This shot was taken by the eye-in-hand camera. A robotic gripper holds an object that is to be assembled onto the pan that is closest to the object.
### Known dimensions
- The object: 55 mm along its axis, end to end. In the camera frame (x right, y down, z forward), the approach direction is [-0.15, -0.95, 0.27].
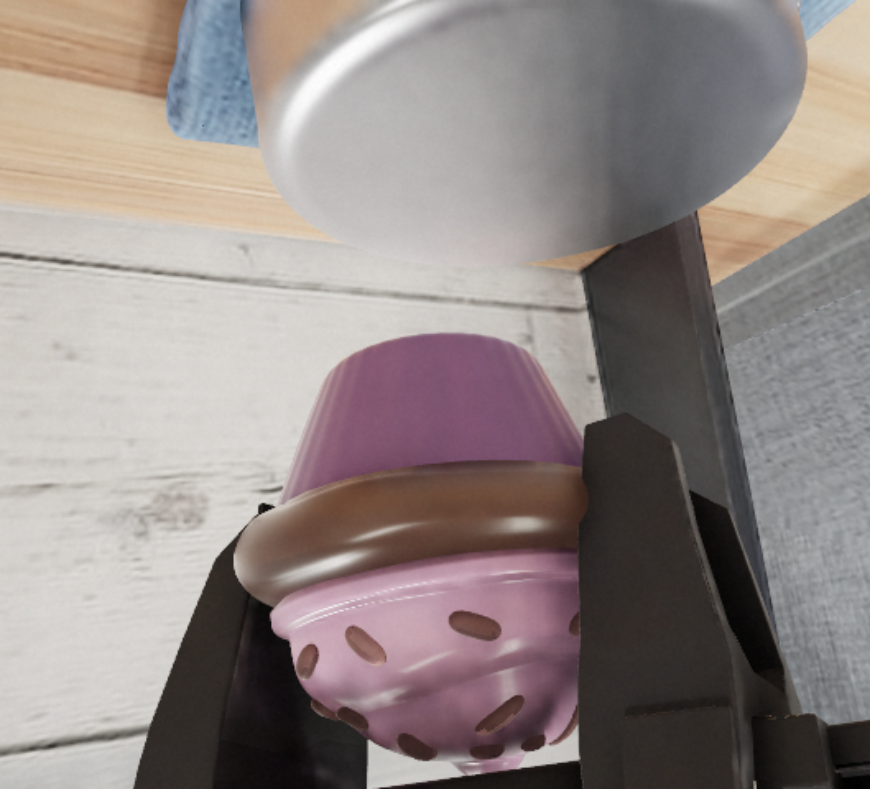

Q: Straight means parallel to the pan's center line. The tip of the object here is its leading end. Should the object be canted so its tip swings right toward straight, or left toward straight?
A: Left
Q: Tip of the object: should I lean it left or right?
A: Left.
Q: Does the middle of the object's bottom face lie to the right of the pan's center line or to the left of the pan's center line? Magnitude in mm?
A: 22 mm left
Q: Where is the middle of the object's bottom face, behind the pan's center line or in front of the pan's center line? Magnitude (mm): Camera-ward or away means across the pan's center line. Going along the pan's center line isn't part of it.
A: 14 mm in front
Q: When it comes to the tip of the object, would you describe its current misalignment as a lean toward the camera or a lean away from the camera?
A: Away
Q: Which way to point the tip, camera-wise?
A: Toward the camera.
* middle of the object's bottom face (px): (432, 373)
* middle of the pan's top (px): (541, 163)
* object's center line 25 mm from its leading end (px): (447, 548)
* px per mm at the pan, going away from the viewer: 3.1
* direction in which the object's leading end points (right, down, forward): [-0.12, -0.93, 0.36]
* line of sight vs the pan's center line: 60°
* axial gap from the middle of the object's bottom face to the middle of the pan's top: 38 mm
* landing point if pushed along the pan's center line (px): (401, 138)
